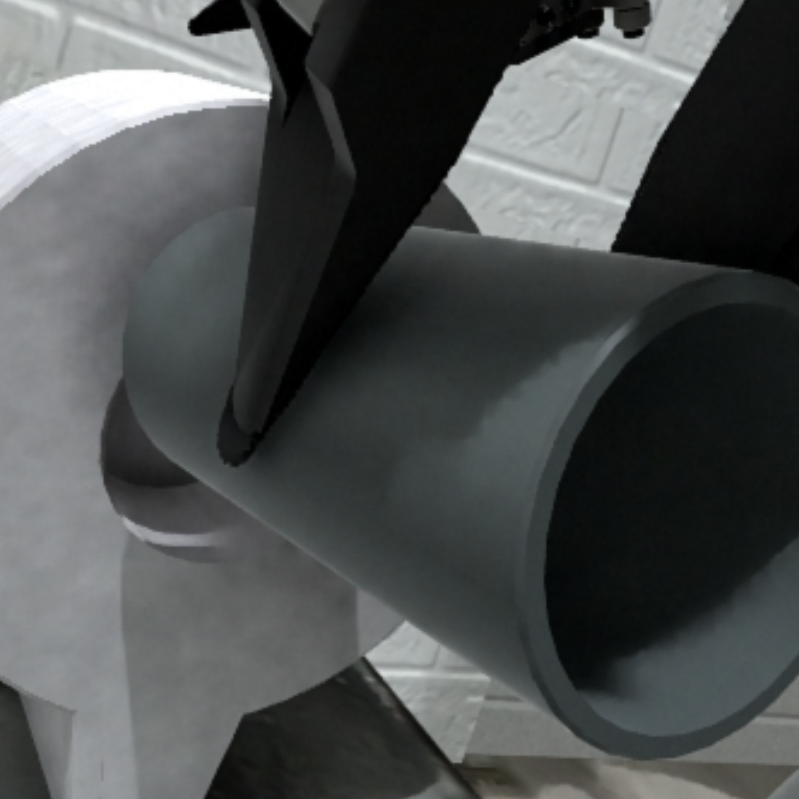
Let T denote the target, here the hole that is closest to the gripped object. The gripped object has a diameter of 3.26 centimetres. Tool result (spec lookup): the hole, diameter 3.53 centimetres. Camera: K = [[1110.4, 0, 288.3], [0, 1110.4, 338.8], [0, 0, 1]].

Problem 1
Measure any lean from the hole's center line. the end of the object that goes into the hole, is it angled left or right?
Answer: left
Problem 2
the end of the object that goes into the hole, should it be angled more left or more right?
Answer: right
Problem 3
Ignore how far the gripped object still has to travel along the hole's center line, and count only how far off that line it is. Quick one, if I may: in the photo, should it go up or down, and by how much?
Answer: Down, 14.4 mm
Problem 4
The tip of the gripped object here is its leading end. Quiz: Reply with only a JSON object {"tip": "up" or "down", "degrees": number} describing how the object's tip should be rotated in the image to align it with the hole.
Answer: {"tip": "up", "degrees": 6}
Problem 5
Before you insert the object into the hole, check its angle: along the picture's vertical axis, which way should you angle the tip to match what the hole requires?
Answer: Up
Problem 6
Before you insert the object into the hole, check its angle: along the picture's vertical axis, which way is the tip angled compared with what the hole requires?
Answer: Down
